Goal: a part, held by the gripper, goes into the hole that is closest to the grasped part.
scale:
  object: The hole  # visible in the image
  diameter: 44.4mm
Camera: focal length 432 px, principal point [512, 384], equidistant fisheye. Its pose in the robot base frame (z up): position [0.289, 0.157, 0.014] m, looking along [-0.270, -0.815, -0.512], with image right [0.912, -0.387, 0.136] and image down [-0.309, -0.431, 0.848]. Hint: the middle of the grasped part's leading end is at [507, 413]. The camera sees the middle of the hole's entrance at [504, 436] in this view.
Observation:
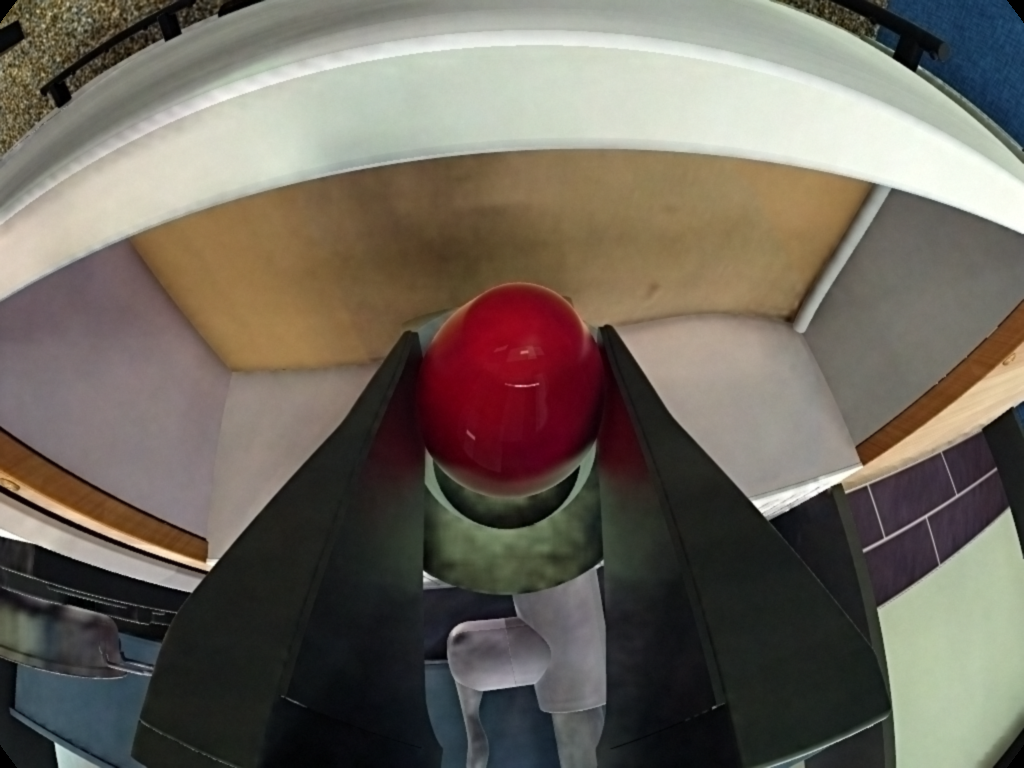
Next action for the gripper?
Swing the part's tail end 5 degrees to the left and 4 degrees toward the bottom of the picture, pivoting on its leading end. Move the part 4.3 mm toward the bottom of the picture. Then push it straight in.
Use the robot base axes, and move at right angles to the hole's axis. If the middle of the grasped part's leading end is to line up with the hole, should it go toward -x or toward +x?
-x
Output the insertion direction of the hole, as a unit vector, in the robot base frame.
[-0.35, -0.91, -0.20]
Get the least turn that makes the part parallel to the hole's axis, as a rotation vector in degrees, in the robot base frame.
[3, -2, 5]
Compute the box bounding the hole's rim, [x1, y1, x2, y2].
[414, 352, 596, 528]
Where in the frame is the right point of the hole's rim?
[596, 435]
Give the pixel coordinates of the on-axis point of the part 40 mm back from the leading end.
[525, 322]
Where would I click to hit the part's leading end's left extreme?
[421, 410]
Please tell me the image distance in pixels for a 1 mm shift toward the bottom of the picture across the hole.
4.1
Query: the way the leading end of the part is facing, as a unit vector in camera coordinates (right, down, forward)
[-0.08, 0.40, 0.91]
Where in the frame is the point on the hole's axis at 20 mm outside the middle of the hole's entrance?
[502, 414]
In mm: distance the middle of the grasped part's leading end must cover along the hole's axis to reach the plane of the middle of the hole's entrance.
Hard to tell from nearly end-on: about 0 to 7 mm. A look from the side would help.
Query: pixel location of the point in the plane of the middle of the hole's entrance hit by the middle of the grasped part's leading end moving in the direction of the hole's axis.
[507, 419]
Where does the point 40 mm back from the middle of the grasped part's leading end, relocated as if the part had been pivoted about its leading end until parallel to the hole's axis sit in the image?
[502, 340]
